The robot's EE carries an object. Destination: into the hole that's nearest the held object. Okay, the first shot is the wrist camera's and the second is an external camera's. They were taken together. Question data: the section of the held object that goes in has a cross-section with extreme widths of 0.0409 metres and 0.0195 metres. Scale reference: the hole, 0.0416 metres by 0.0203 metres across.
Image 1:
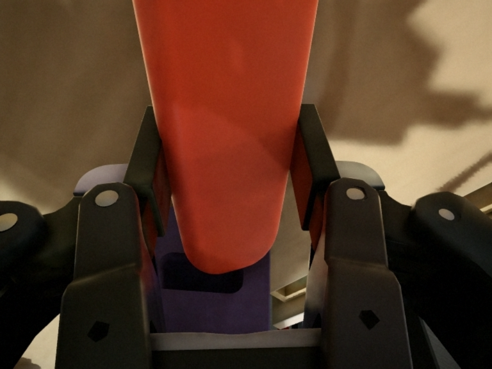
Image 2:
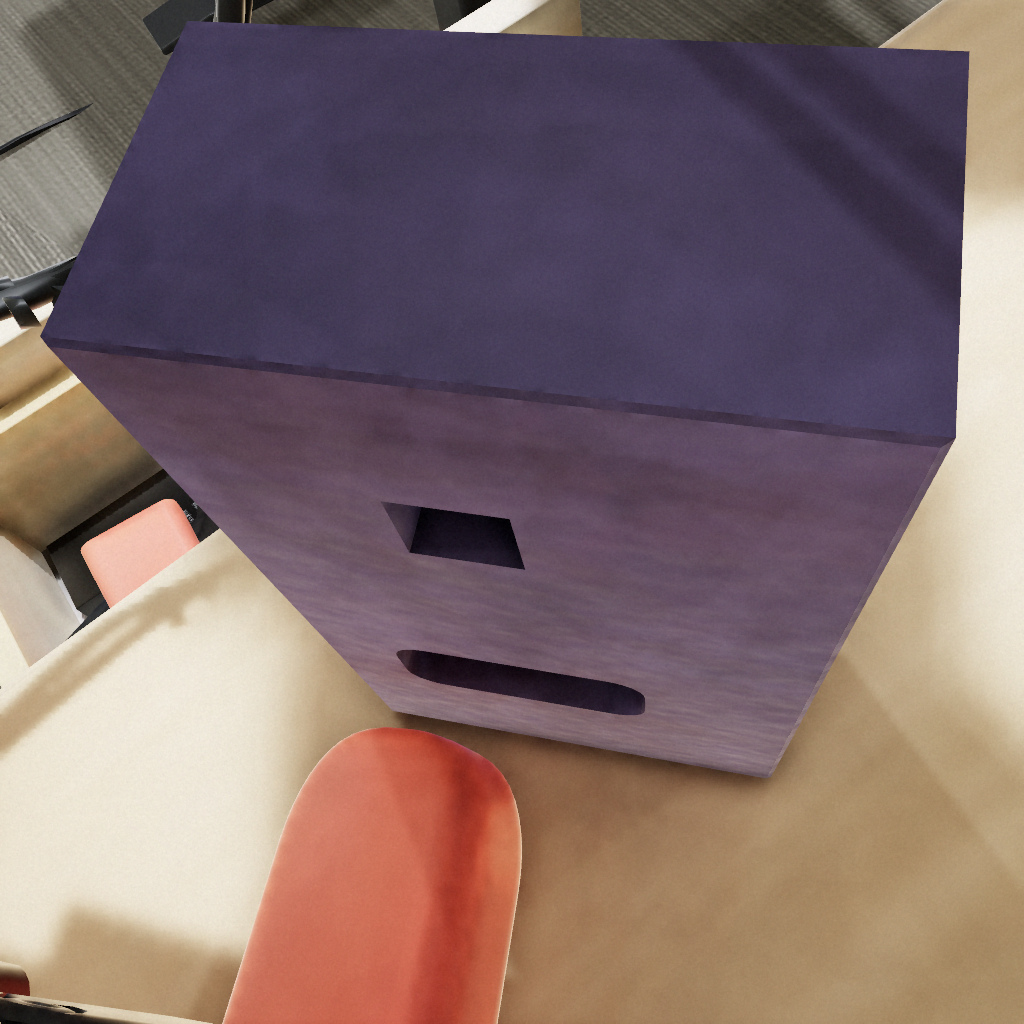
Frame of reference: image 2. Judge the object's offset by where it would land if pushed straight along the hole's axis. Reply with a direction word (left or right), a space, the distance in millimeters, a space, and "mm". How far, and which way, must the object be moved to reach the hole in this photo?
right 13.5 mm

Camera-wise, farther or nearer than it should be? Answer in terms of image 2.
Farther

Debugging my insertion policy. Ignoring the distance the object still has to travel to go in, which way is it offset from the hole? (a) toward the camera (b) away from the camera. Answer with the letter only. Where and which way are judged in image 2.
b
